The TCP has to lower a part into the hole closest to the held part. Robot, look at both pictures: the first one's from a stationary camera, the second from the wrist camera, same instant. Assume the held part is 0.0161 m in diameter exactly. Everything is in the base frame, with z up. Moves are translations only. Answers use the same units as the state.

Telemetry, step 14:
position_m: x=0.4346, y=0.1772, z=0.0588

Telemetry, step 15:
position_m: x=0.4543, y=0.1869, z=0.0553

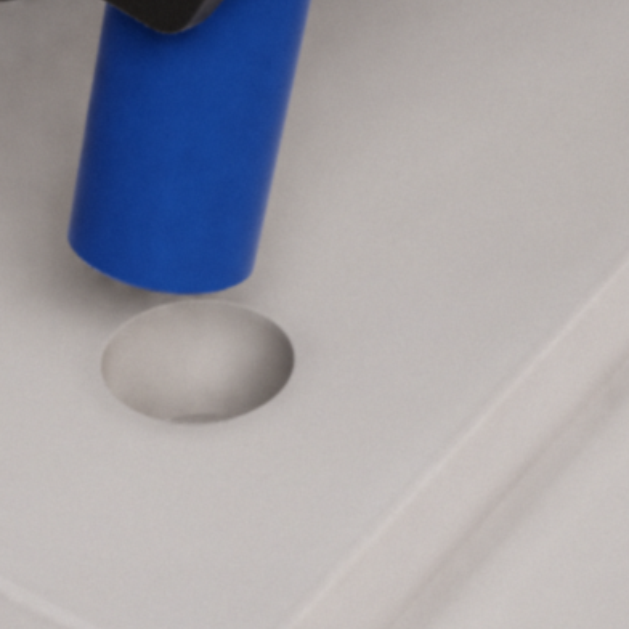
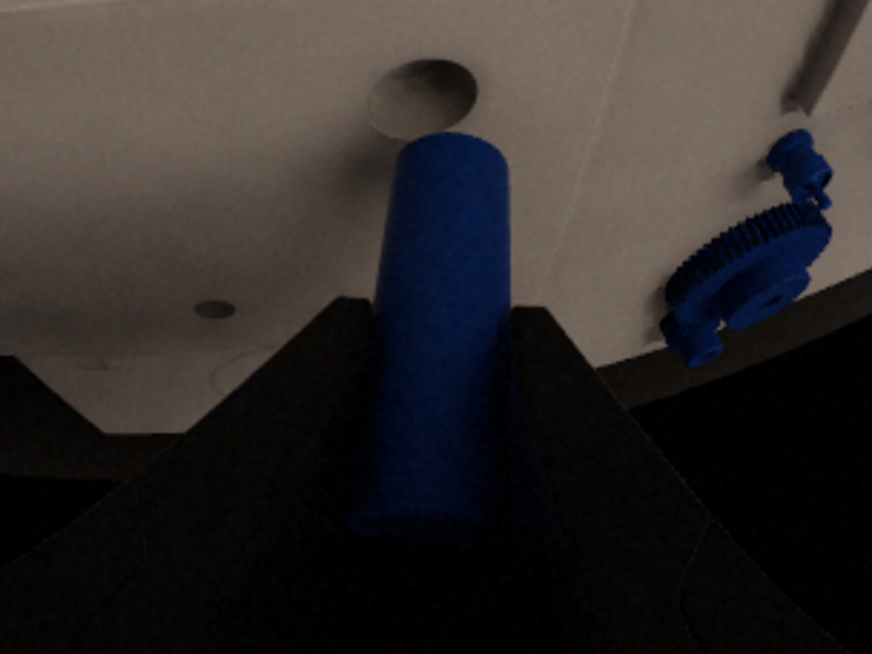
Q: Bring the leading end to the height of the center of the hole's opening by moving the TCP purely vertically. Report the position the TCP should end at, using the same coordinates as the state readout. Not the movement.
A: x=0.4543, y=0.1869, z=0.0432
